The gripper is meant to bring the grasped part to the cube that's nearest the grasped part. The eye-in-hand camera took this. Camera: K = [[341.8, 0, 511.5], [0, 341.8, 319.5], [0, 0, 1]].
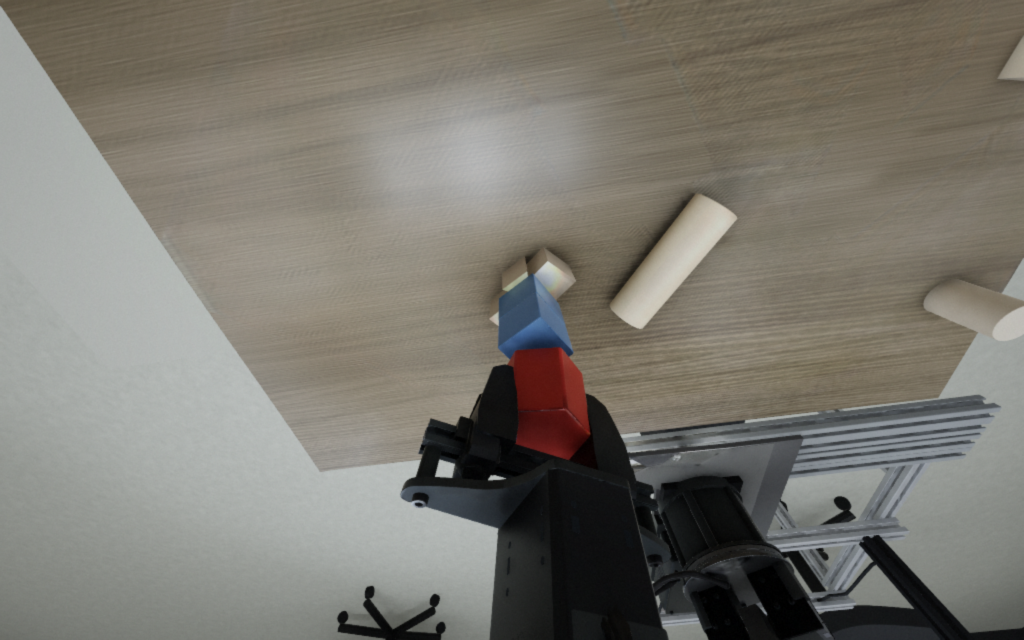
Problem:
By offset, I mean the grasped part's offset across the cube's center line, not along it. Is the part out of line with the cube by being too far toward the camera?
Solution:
No
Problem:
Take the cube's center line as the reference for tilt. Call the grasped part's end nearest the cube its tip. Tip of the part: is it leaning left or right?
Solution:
Right.
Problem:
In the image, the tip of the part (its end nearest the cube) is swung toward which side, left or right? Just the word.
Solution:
right
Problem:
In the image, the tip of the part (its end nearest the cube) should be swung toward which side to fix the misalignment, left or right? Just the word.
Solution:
left
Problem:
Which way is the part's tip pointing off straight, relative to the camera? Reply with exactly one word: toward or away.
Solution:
toward
